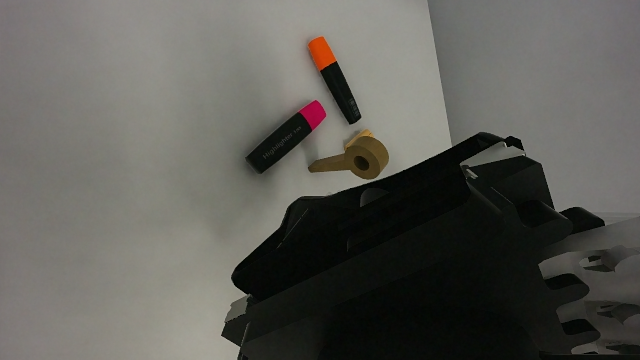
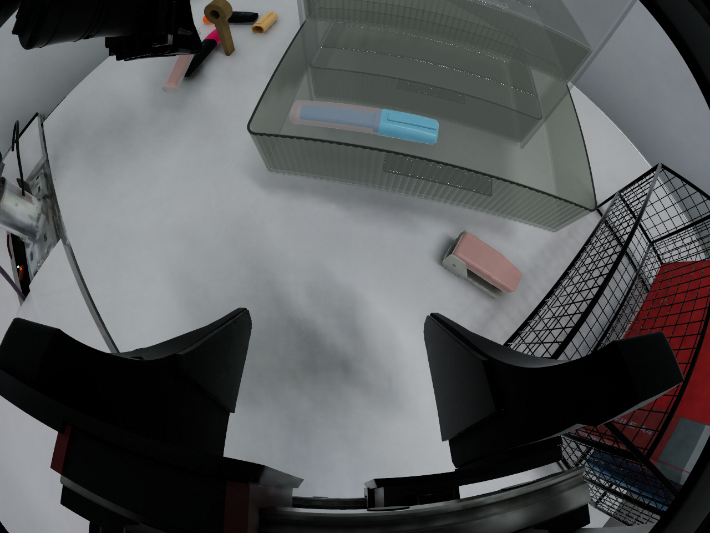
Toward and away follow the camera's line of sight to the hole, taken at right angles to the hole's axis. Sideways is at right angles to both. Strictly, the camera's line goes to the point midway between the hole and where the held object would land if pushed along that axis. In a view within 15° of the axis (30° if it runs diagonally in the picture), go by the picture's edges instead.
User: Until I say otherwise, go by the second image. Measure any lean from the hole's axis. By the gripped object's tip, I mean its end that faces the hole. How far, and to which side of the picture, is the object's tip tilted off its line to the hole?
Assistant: 16° to the left
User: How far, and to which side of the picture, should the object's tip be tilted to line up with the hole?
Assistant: 16° to the right
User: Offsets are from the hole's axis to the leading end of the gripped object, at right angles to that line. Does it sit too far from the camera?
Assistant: No.
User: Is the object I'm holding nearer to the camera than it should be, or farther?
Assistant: It's nearer than it should be.
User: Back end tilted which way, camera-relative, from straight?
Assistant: Away from the camera.
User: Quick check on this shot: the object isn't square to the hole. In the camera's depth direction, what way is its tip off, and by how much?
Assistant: Toward the camera, 3°
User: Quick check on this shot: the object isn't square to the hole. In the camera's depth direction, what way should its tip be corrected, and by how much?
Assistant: Away from the camera, 3°
